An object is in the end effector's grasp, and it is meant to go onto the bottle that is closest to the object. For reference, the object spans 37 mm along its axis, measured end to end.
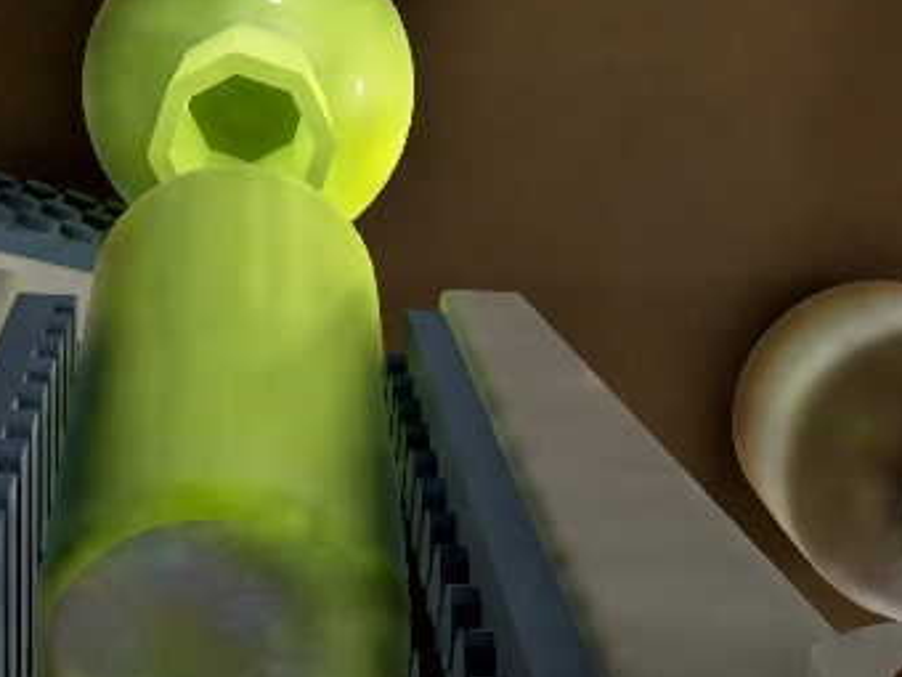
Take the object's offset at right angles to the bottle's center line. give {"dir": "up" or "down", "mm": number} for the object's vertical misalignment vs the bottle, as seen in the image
{"dir": "down", "mm": 6}

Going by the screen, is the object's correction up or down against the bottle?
The correction is up on the screen.

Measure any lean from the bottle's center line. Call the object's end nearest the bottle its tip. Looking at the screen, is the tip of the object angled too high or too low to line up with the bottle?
Too high

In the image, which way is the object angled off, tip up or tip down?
Tip up

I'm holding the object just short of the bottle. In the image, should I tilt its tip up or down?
Down
